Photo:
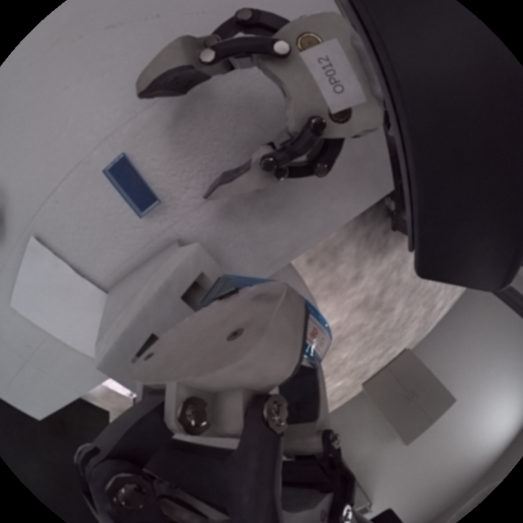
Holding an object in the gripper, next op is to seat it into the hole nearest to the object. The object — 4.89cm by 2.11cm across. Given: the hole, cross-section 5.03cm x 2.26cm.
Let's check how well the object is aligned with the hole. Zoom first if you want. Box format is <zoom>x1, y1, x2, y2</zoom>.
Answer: <zoom>120, 200, 340, 420</zoom>
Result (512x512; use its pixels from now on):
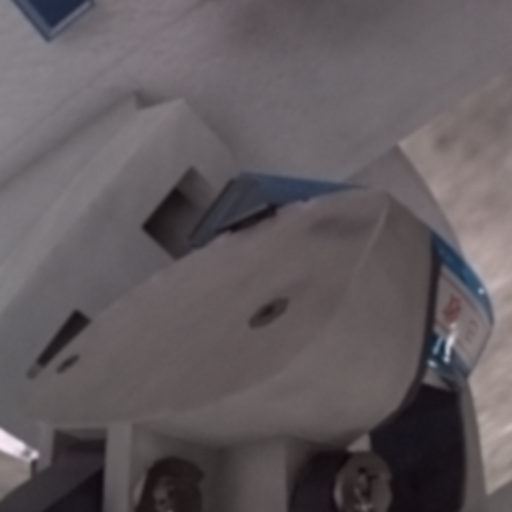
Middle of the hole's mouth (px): [226, 253]
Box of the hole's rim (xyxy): [139, 164, 298, 332]
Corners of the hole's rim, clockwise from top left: [191, 164], [298, 274], [258, 332], [139, 227]
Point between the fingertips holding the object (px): [361, 283]
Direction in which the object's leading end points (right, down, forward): [-0.60, 0.04, 0.80]
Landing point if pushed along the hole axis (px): [225, 251]
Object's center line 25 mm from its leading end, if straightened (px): [343, 280]

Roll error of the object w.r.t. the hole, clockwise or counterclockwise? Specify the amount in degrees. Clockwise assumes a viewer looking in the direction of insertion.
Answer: 3.5 degrees counterclockwise

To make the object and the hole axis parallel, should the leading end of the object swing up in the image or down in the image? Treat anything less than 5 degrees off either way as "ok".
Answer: ok

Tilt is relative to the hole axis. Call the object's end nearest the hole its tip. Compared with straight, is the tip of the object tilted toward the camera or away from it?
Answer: The tip is tilted 3.8° away from the camera.

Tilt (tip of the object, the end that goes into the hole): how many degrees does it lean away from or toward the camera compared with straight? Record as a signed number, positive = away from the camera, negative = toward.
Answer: 3.8°

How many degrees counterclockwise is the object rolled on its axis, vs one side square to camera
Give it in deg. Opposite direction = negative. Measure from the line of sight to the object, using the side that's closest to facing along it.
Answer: -20.4
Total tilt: 3.9 degrees
